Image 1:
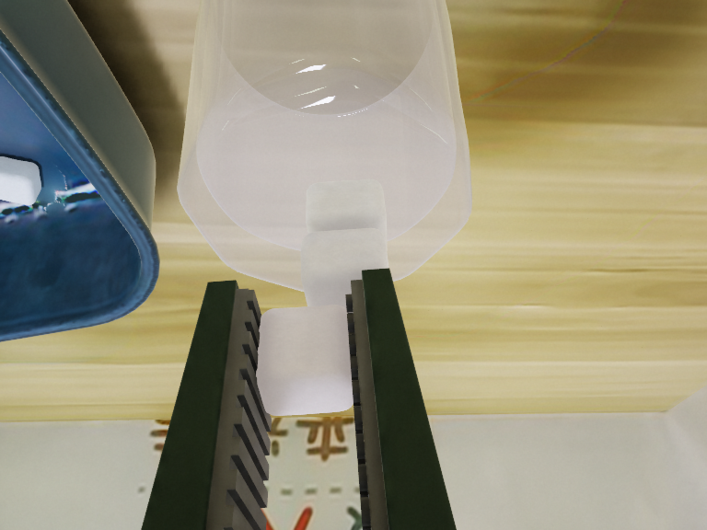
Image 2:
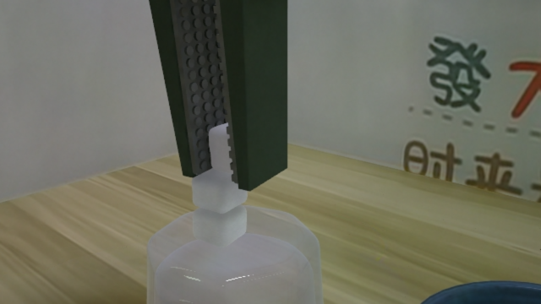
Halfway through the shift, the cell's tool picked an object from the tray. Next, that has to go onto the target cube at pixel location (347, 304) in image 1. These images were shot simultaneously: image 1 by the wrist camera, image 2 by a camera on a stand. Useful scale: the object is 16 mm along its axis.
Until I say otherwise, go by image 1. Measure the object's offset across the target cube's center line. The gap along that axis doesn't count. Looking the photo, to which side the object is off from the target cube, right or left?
Left

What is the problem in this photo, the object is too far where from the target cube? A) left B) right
A

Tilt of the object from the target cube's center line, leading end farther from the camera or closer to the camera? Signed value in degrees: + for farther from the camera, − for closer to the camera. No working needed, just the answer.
3.3

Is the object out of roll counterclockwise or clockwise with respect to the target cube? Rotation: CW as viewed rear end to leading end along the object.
Clockwise

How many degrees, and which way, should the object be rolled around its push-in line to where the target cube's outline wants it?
2.9° counterclockwise.

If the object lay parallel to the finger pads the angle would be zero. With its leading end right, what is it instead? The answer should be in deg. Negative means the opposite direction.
0.0

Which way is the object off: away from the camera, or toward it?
away

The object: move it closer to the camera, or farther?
Closer
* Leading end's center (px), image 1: (307,321)
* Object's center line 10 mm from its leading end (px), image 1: (307,368)
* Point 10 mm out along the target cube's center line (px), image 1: (350,351)
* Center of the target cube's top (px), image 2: (219,173)
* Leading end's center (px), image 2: (237,169)
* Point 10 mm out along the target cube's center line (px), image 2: (218,147)
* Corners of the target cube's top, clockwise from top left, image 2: (190,175), (217,164), (247,171), (221,182)
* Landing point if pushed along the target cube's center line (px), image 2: (237,176)
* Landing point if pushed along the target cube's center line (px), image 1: (307,309)
